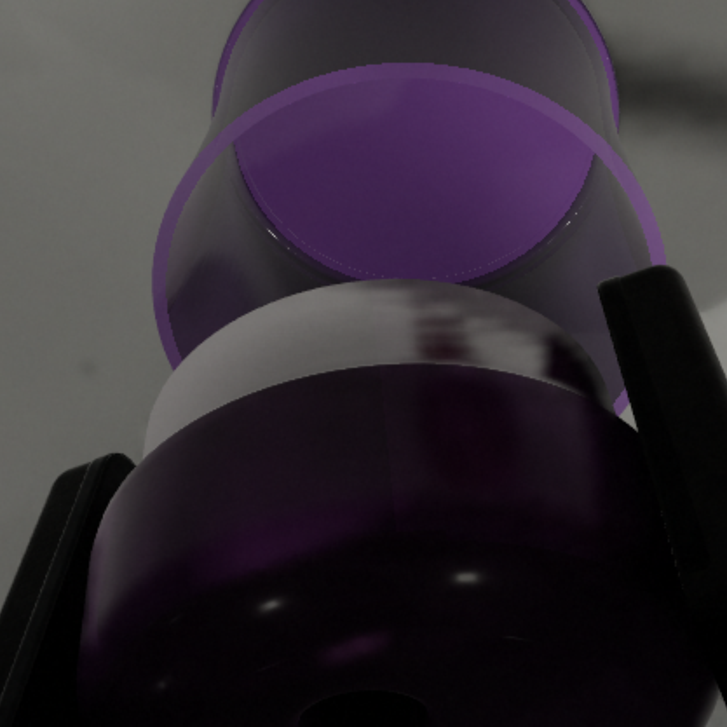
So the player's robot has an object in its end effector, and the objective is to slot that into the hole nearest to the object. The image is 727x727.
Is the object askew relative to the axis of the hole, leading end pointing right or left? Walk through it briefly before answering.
Leading end at [381, 456]
20 mm back along its center line: [400, 665]
If it were straight, that would be at [370, 633]
The difference has a component of 32.4 px right
At about 13.96 px/mm, that's 32.4 / 13.96 = 2.3 mm
Its tail end leans asin(2.3 / 20) = 7° that way, so its leading end points left
So: Left

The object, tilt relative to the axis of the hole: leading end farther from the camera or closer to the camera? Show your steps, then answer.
If it were straight, the object would be seen about 39° from end-on
It's seen about 49° from end-on
Its tail end leans 49 - 39 = 10° farther from the camera, so its leading end points closer to the camera
So: Closer

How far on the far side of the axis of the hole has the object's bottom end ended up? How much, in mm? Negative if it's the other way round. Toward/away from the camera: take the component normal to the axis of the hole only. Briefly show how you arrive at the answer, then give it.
Leading end at [381, 456], hole at [406, 310]
Gap along the axis ≈ 5.8 mm
Pushed straight in, it lands at [383, 415]
Its miss has a component of 106.7 px farther from the camera
Scale that way ≈ 9.5 px/mm
Offset = 106.7 / 9.5 = 11.2 mm
So: +11.2
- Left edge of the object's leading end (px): [146, 464]
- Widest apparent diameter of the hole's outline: 486 px
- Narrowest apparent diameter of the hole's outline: 416 px
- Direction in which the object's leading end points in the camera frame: [-0.06, -0.67, 0.74]
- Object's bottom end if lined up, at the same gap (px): [405, 347]
